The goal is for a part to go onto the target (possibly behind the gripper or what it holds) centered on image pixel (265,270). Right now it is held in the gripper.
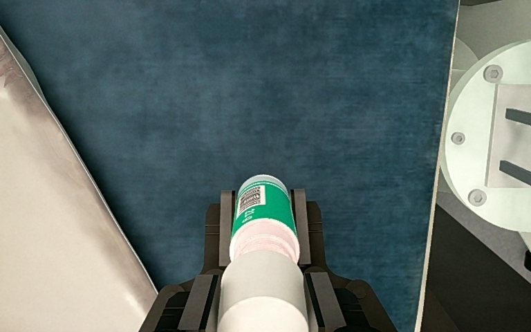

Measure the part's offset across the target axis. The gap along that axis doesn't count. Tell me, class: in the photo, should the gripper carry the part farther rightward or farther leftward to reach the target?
It should carry it farther rightward.
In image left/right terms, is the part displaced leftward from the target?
Yes
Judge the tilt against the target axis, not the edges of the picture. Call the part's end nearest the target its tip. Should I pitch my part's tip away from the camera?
Yes.
